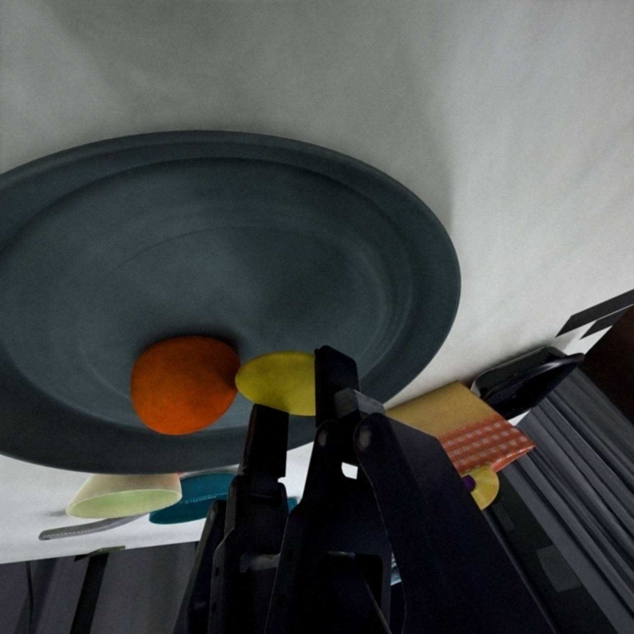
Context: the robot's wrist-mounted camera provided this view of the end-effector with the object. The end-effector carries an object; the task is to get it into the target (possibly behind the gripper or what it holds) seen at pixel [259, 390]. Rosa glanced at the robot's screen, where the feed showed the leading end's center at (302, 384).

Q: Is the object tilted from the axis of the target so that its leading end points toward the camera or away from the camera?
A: Away
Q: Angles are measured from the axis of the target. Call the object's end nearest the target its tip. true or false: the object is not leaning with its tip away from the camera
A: false
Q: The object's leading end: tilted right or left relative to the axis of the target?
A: Right
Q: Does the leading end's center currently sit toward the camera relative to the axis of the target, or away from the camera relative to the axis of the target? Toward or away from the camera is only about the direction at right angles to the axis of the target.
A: Toward
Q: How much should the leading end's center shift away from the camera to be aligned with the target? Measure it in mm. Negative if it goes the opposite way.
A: 11.8
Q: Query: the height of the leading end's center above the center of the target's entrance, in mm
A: 9.9
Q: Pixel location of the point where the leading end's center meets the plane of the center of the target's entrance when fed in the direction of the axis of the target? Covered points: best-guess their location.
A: (297, 369)
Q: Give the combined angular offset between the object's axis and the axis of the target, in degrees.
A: 15
